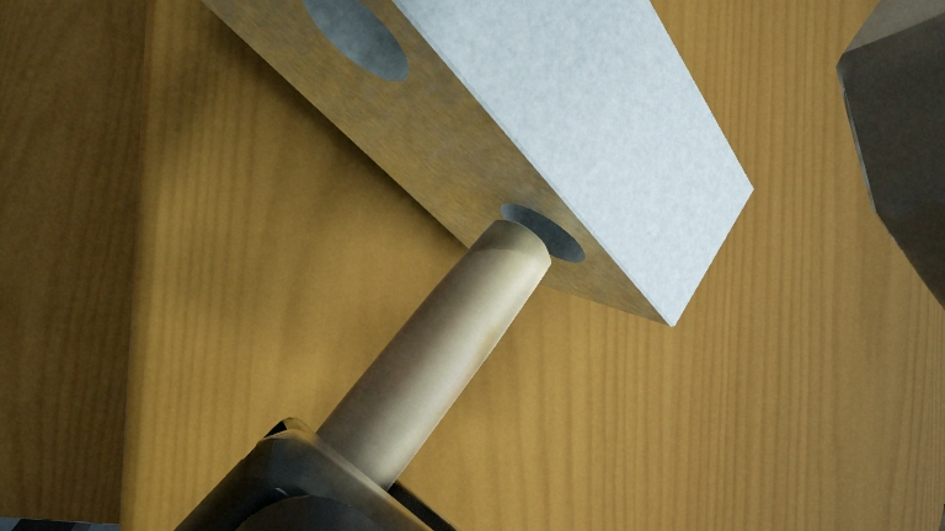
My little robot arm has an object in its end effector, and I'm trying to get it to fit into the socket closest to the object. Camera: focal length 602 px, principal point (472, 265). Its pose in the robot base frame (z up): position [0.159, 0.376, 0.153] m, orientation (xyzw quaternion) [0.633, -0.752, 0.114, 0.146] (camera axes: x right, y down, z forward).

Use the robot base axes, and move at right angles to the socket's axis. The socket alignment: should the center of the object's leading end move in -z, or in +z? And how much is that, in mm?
+z, 1 mm

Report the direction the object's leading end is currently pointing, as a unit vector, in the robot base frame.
[0.64, -0.77, 0.01]

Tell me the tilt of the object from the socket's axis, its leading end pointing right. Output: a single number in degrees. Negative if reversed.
4

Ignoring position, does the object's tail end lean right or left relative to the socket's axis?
Left

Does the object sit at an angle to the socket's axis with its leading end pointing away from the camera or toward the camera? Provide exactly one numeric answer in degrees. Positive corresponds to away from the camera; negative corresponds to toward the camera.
1

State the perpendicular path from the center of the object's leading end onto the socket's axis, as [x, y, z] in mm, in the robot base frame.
[-1.4, -1.4, 0.6]
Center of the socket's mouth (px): (542, 233)
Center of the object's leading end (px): (527, 235)
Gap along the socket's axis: 2 mm
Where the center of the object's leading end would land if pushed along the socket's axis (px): (533, 227)
